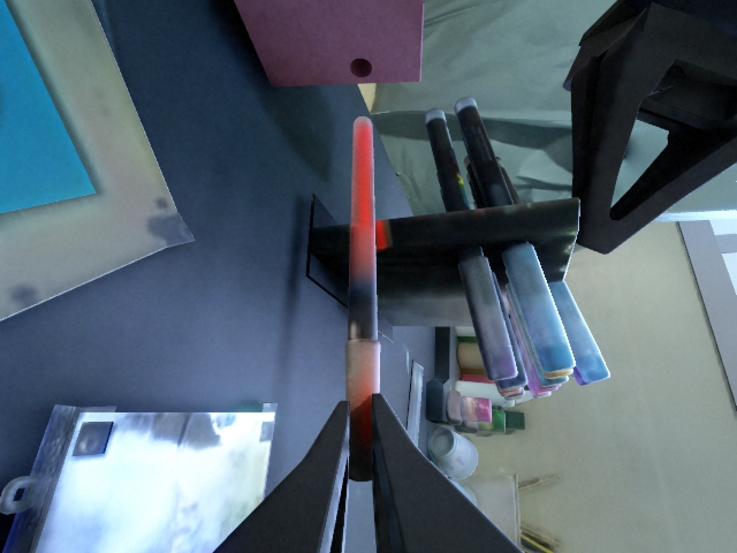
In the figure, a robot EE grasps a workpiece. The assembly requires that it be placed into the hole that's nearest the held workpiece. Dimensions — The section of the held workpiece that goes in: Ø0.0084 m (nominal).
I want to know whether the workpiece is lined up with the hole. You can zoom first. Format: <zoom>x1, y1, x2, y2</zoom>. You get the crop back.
<zoom>280, 60, 440, 220</zoom>
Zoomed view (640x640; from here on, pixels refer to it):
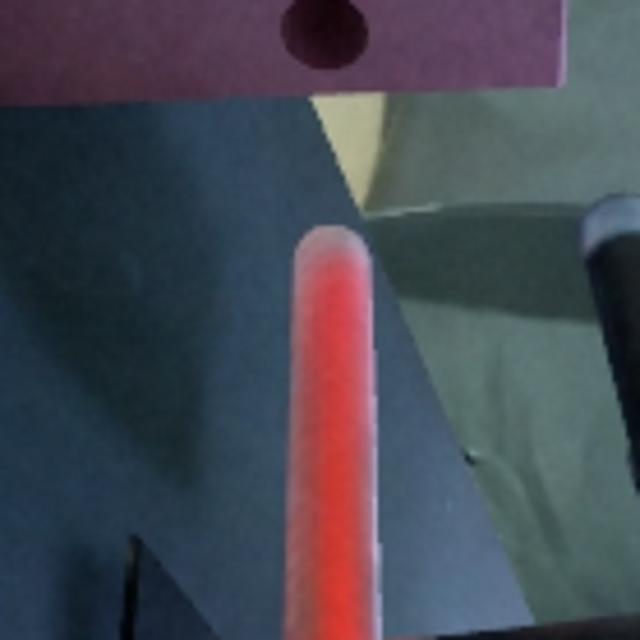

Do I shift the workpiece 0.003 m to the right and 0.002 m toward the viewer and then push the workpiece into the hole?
Not yet. That move goes the wrong way. Tilt the workpiece's back end 4 degrees to the left, pivoting on its leading end. Shift the workpiece 0.003 m to the left and 0.002 m toward the viewer. Then guide it straight in.

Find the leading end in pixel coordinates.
(332, 245)

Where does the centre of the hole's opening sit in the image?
(324, 32)

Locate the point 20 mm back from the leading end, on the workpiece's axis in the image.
(331, 410)

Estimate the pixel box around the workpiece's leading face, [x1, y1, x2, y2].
[295, 218, 369, 271]

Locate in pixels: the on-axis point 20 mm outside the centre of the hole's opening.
(309, 183)

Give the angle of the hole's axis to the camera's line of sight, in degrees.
41

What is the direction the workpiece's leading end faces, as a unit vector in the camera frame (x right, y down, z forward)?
[0.00, -0.95, 0.32]

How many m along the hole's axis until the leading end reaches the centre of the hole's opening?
0.025 m

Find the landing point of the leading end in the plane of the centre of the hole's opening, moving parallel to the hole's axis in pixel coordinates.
(349, 55)

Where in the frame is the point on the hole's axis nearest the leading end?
(305, 225)
